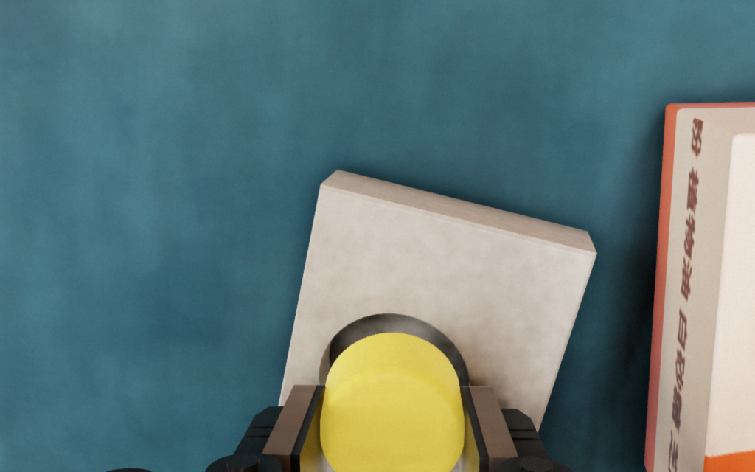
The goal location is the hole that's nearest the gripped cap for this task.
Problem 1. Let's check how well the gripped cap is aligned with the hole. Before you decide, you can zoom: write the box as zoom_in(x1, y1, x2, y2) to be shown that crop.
zoom_in(230, 152, 550, 472)
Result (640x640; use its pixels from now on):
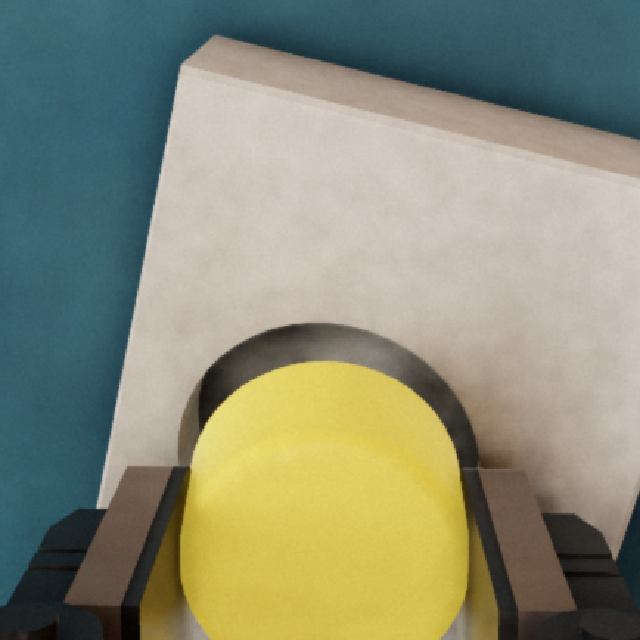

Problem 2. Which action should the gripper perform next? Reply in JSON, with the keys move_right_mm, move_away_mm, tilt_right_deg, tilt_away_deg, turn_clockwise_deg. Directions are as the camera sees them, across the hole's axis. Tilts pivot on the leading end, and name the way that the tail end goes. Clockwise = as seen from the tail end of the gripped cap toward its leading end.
{"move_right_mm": -0.5, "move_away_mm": -0.5, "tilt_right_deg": -8, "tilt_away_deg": 2, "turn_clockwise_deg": 0}

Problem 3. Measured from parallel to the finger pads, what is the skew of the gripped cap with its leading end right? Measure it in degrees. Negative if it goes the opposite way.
-1
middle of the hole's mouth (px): (326, 464)
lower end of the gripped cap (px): (324, 484)
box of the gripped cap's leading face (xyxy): [191, 360, 459, 600]
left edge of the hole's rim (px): (181, 419)
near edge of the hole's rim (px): (365, 330)
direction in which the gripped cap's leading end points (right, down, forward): [0.02, -0.29, 0.96]
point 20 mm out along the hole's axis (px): (298, 557)
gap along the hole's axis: 3.4 mm
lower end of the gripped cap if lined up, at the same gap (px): (322, 478)
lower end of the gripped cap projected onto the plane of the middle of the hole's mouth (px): (328, 469)
